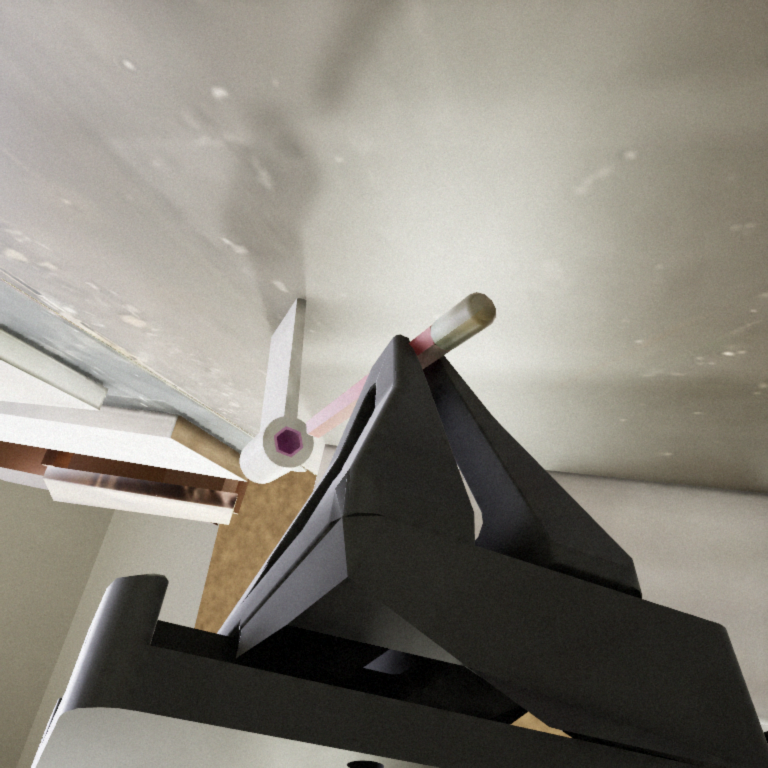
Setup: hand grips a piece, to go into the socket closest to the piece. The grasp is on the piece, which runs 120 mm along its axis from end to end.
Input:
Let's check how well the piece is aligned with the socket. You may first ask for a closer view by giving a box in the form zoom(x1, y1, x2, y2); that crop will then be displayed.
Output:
zoom(260, 400, 360, 500)
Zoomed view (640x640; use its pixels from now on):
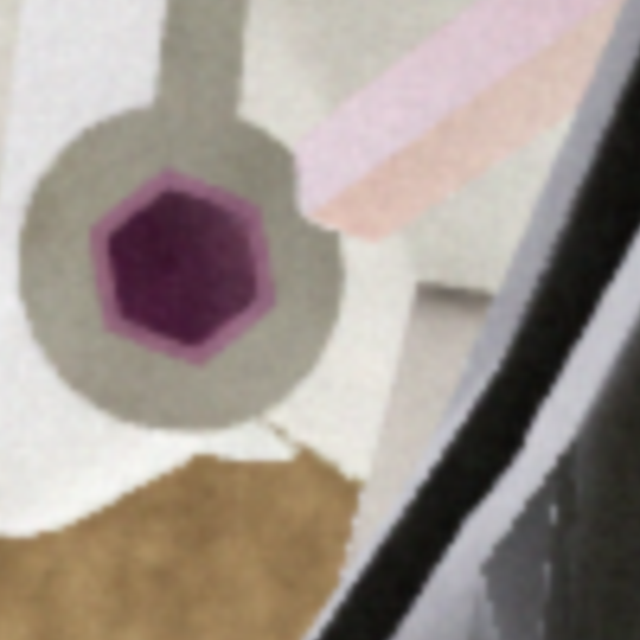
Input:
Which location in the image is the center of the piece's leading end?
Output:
[306, 210]
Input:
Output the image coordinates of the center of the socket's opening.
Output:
[183, 267]
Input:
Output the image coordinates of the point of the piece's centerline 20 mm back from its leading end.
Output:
[419, 130]
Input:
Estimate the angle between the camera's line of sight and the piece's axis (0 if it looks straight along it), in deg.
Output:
22°
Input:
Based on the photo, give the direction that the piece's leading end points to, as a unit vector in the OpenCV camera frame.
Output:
[-0.41, 0.29, 0.87]
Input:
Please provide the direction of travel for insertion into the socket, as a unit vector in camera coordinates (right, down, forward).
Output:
[-0.38, 0.26, 0.89]
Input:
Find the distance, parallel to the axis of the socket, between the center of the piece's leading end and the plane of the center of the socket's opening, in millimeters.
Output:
20.7 mm
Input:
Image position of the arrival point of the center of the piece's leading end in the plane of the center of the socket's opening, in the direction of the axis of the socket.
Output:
[218, 272]
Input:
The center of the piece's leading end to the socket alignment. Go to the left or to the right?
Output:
left
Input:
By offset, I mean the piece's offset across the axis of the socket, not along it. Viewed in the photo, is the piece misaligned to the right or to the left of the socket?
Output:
Right
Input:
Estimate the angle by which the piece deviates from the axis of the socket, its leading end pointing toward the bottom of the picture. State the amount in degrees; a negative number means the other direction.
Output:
2
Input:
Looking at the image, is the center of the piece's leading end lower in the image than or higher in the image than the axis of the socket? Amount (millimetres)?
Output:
lower, 0.2 mm
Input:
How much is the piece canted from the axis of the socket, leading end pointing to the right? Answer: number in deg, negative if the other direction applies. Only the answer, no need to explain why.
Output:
-2
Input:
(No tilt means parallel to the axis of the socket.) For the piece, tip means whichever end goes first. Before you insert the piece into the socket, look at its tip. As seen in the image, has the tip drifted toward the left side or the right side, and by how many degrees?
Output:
The left side, 2 degrees
